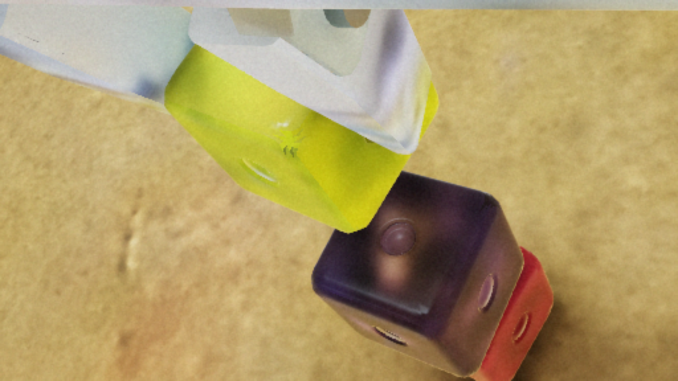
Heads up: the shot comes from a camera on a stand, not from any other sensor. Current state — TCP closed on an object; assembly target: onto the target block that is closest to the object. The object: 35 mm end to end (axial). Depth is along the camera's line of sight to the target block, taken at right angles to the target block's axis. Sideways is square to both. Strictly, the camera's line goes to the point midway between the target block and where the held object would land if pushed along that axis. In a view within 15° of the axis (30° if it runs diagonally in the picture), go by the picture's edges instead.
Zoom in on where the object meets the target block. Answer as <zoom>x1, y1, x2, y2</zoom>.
<zoom>210, 0, 570, 360</zoom>
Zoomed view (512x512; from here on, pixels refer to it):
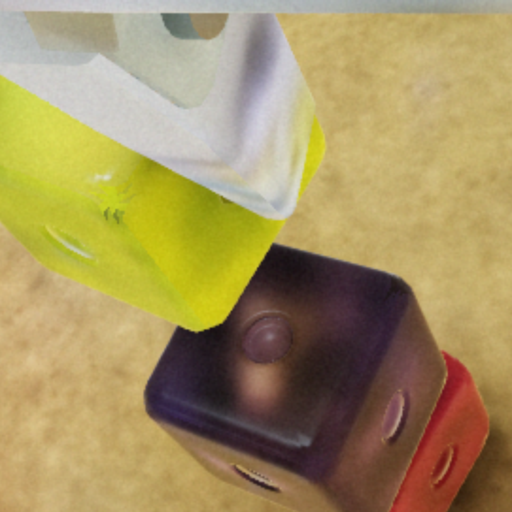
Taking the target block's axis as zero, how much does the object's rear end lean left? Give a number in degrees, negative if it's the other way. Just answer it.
-0.7
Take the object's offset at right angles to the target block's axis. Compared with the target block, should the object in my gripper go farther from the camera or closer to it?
It should go closer to the camera.
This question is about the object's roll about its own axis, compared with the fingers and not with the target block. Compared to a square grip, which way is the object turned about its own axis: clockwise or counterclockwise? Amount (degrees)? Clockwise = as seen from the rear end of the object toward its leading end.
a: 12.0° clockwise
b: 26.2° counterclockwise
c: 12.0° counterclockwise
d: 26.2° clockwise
a
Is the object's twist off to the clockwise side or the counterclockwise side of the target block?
clockwise
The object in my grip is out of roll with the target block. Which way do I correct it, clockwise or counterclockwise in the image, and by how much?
Counterclockwise, by 4.4°.
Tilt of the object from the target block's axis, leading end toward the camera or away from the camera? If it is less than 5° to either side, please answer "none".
none
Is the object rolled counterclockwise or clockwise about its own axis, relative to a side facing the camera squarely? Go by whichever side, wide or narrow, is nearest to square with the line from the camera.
Counterclockwise
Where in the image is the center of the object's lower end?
(184, 211)
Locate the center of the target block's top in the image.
(266, 338)
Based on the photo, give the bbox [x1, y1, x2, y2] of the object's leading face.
[42, 99, 335, 344]
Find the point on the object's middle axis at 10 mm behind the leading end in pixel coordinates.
(159, 173)
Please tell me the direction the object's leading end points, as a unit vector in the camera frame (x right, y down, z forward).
[0.37, 0.50, 0.78]
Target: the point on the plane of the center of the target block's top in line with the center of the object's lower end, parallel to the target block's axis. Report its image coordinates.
(231, 276)
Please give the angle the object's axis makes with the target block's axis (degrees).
0.8°
